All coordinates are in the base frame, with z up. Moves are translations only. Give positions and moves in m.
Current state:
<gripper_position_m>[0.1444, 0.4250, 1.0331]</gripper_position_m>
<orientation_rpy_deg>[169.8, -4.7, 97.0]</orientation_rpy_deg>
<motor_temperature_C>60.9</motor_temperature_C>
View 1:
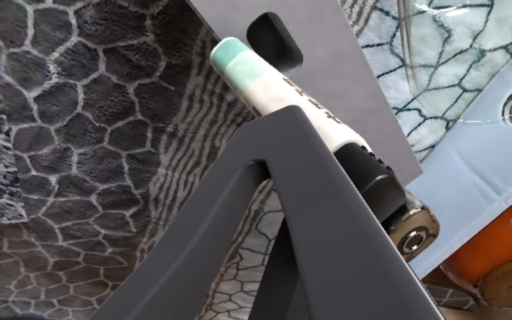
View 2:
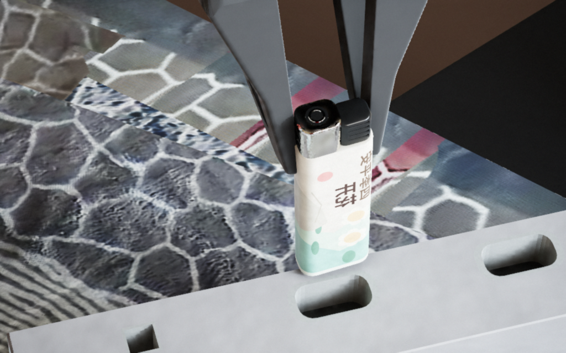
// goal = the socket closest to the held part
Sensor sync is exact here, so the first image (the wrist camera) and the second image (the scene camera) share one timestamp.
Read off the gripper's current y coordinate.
0.4250
